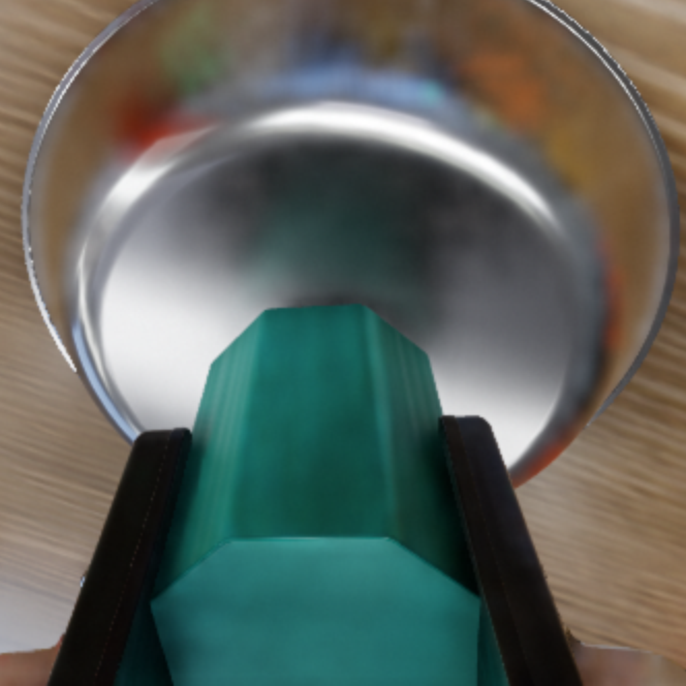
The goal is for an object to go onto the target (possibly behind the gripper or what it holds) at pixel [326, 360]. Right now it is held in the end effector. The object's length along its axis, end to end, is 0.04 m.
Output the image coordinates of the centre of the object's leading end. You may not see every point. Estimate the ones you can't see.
(320, 394)
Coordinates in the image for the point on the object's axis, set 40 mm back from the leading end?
(319, 651)
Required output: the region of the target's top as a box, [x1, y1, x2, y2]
[76, 113, 600, 534]
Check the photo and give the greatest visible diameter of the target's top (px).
525 px
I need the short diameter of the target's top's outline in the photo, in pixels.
420 px
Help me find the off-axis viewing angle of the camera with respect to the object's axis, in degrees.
42 degrees
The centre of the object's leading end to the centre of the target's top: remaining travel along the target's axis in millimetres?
3 mm
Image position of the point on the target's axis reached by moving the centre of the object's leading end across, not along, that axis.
(325, 372)
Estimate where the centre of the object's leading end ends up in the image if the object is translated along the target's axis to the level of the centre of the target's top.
(321, 382)
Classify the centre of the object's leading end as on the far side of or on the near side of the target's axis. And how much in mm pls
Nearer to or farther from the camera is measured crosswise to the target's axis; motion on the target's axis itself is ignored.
far side, 5 mm
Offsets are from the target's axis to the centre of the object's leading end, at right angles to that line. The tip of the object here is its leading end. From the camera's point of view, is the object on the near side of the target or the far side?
The far side.
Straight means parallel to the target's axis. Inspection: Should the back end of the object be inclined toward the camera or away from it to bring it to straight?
The back end should be inclined 2° away from the camera.
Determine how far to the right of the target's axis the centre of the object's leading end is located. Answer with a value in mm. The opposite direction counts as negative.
-1
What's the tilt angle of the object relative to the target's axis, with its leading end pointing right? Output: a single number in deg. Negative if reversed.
-3
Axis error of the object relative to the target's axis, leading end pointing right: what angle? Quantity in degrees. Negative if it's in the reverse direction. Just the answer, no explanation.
-3
